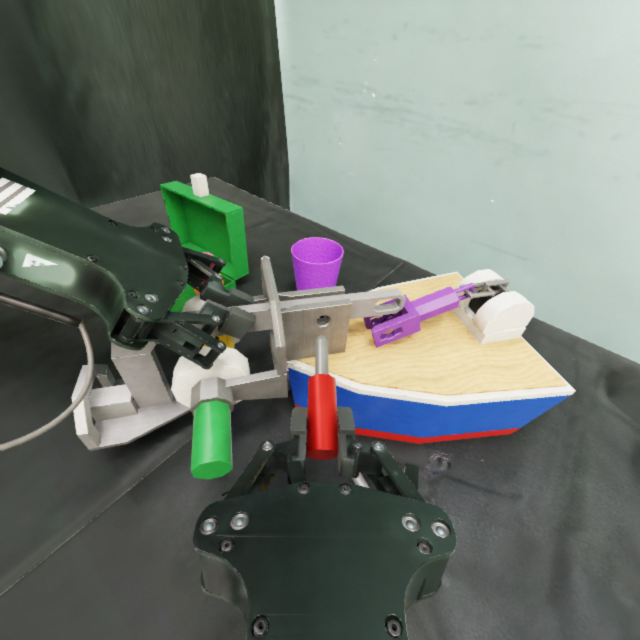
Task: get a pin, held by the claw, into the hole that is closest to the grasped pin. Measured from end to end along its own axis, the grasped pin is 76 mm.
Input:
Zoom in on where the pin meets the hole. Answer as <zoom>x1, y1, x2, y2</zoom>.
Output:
<zoom>270, 290, 370, 390</zoom>
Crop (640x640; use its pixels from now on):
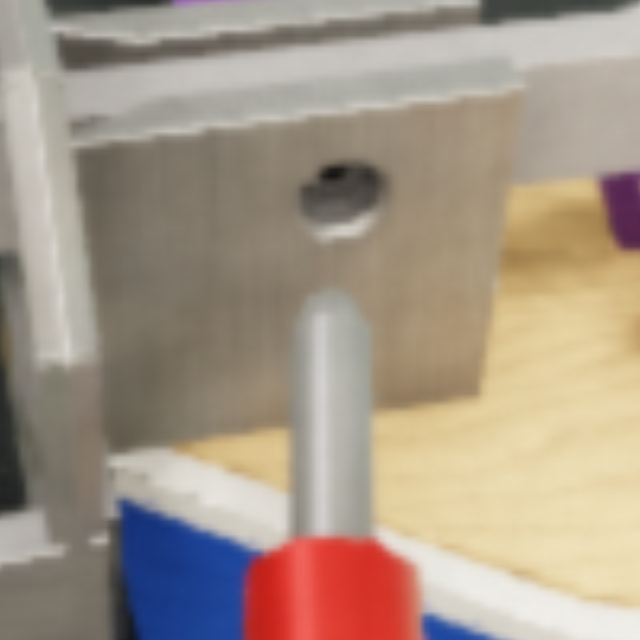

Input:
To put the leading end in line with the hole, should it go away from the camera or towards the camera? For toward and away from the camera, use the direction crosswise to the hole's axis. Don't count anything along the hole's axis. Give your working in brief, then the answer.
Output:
Leading end at [330, 300], hole at [343, 200]
Gap along the axis ≈ 17.4 mm
Pushed straight in, it lands at [293, 189]
Its miss has a component of 26.5 px towards the camera
Scale that way ≈ 6.37 px/mm
Offset = 26.5 / 6.37 = 4.2 mm
Answer: Away

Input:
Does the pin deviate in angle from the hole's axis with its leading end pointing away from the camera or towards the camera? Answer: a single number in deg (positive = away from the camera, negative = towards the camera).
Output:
-2

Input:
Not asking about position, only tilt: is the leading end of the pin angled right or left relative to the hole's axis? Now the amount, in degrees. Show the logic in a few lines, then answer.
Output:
Leading end at [330, 300]
30 mm back along its center line: [331, 550]
If it were straight, that would be at [406, 526]
The difference has a component of 78.5 px left
At about 10.65 px/mm, that's 78.5 / 10.65 = 7.4 mm
Its rear end leans asin(7.4 / 30) = 14° that way, so its leading end points right
Answer: Right, 14 degrees

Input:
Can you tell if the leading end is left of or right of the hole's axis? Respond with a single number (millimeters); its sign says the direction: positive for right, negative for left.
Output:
-4.9

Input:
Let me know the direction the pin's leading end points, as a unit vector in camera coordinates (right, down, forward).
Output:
[0.00, -0.75, 0.66]

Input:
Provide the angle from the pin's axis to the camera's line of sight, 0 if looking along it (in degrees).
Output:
52 degrees

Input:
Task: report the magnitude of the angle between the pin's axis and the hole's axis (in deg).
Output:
14 degrees
